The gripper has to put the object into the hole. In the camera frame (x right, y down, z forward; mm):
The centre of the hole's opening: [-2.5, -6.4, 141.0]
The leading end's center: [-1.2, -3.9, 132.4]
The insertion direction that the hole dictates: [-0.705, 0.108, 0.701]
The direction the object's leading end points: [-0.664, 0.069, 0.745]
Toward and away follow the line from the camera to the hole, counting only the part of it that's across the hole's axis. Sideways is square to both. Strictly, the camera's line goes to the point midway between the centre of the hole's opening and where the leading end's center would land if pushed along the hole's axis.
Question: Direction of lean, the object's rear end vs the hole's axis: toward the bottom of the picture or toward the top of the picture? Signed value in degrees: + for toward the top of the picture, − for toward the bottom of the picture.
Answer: -2

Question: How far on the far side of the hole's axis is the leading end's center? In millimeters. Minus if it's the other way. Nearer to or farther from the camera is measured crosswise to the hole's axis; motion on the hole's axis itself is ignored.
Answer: -5.6

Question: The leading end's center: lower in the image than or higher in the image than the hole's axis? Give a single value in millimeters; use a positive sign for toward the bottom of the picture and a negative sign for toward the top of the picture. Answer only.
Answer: 2.4

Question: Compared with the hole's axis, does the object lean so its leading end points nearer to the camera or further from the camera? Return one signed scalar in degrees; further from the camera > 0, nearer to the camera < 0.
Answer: 4
